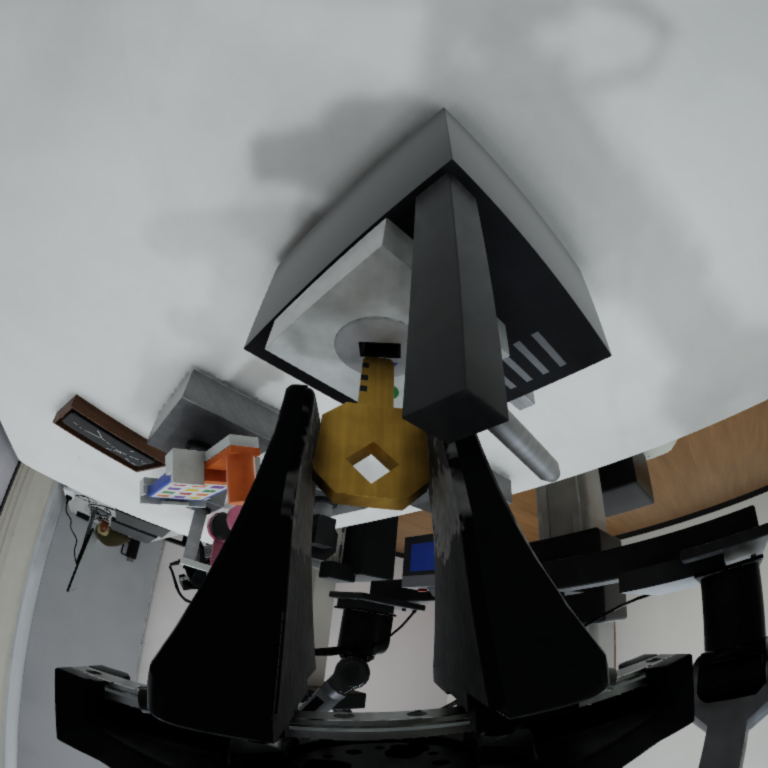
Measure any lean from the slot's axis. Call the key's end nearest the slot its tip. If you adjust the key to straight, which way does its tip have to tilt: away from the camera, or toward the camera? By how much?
Toward the camera, 15 degrees
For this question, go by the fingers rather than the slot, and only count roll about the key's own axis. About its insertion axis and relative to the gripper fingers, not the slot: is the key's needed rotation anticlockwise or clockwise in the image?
anticlockwise
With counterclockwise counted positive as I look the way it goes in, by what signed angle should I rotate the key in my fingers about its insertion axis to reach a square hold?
6°
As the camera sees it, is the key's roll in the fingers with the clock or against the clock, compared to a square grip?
with the clock
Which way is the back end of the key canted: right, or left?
It's canted right.
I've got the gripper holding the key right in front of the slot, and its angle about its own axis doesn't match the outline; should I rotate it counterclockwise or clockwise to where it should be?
Rotate it 9° counterclockwise.
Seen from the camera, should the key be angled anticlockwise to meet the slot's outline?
Yes
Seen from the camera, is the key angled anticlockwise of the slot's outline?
No
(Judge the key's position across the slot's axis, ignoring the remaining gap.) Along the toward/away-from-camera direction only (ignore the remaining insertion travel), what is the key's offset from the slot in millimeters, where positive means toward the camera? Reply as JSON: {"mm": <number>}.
{"mm": -2.8}
